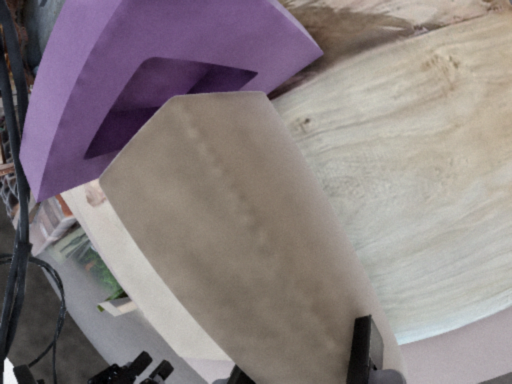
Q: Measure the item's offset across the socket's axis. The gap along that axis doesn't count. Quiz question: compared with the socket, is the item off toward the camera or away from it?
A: Away from it
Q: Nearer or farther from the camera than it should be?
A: farther
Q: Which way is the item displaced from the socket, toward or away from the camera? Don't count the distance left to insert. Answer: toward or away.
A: away
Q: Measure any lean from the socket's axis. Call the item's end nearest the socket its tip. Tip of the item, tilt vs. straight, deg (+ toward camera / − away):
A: 4°
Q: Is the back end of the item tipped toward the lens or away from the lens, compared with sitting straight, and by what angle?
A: Away from the lens, 4°
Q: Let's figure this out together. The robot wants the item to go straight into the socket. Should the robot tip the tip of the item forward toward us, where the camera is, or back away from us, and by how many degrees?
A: Back away from us, 4 degrees.
